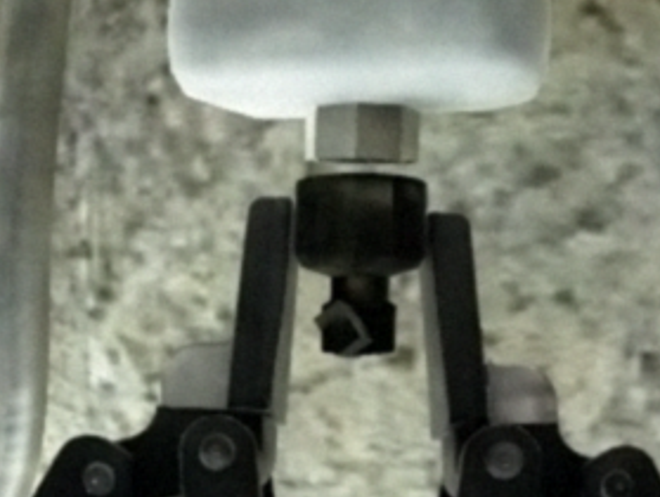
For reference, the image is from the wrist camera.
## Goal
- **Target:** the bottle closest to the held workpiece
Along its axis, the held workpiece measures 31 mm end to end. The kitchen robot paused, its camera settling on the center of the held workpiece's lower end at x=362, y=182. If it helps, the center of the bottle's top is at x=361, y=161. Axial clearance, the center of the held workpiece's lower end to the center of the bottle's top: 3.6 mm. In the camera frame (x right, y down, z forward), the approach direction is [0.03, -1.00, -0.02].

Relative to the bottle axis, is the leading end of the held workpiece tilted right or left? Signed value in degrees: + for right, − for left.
0

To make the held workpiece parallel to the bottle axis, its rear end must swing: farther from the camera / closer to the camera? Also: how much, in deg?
farther, 7 deg

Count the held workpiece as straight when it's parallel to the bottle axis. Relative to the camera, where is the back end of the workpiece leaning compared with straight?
Toward the camera

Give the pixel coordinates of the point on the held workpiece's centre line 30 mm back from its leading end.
x=357, y=351

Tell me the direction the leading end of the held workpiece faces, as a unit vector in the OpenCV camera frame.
[0.03, -1.00, 0.10]

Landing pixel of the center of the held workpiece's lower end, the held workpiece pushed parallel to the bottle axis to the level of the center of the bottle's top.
x=362, y=161
